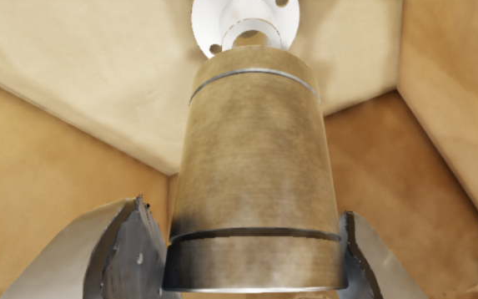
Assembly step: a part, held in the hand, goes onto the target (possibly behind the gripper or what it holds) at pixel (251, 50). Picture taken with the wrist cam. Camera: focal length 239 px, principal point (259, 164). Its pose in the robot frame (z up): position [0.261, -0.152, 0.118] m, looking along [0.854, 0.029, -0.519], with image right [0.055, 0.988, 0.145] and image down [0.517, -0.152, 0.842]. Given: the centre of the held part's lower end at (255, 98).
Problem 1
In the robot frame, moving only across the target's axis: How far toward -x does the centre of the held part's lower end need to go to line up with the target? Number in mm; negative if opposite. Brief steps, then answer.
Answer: Move to the right ≈ 2.7 mm, along [-0.09, 1.00, 0.00]
Move further from the camera ≈ -2.6 mm, along [1.00, 0.09, 0.00]
x: 2.7 × -0.09 + -2.6 × 1.0 = -2.8 mm
=> 2.8
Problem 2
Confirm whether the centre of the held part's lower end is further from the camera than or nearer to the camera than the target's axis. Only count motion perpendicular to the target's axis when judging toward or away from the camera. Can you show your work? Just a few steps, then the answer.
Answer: Leading end at (255, 98), target at (251, 50)
Gap along the axis ≈ 29.0 mm
Pushed straight on, it lands at (247, 56)
Its miss has a component of 5.0 px further from the camera
Scale that way ≈ 1.93 px/mm
Offset = 5.0 / 1.93 = 2.6 mm
=> further
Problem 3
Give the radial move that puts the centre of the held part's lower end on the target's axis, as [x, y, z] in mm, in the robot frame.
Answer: [-2.9, 2.5, 0.0]
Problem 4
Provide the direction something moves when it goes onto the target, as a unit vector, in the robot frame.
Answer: [0.00, 0.00, -1.00]
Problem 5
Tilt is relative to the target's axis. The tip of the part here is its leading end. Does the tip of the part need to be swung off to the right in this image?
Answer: No.
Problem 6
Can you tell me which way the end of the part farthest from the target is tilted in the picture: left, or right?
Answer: Left
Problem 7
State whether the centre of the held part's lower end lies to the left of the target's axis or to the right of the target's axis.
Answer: left
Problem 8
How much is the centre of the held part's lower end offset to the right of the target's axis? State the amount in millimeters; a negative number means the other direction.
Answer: -2.7
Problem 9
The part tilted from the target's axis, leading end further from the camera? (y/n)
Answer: no
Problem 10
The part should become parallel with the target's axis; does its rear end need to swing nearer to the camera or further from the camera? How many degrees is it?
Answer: nearer, 5°
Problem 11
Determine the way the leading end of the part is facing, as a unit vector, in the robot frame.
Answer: [-0.10, 0.14, -0.99]
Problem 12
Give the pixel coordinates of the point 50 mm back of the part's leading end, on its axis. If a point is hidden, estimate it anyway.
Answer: (255, 218)
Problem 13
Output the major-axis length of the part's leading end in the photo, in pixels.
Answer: 127 px
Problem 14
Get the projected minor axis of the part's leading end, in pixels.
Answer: 89 px
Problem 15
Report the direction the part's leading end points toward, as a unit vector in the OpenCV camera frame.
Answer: [-0.01, -0.90, 0.43]
